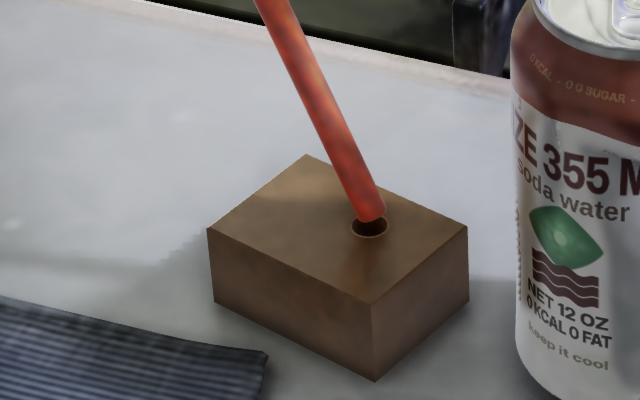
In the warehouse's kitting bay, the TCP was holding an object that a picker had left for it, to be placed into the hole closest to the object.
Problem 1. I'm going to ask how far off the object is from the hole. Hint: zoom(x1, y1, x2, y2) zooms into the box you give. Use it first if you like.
zoom(300, 130, 420, 250)
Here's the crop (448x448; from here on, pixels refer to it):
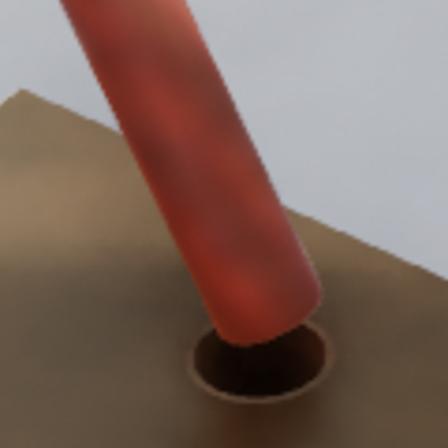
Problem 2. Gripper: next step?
Tilt the object's tail end 20 deg right and 13 deg closer to the camera, pivoting on its lower end. Move the object 1.2 mm left and 2.7 mm closer to the camera. Then push it straight in.
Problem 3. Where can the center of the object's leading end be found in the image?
x=272, y=315
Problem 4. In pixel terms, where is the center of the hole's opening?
x=259, y=356
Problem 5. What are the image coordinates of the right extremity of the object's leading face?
x=325, y=294
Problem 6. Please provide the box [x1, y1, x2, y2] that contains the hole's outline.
[193, 315, 325, 397]
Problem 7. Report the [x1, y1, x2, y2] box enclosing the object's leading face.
[220, 284, 325, 347]
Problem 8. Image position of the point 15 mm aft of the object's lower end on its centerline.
x=193, y=150
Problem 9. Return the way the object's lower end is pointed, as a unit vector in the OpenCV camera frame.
[0.40, 0.83, 0.38]
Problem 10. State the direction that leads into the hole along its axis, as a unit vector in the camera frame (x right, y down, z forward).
[0.06, 0.79, 0.61]
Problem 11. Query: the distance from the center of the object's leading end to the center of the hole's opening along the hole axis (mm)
1.7 mm
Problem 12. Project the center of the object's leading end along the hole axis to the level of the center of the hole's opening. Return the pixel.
x=273, y=333
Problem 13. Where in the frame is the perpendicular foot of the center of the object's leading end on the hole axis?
x=258, y=338
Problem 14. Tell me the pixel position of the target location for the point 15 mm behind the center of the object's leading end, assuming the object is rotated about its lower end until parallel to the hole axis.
x=264, y=157
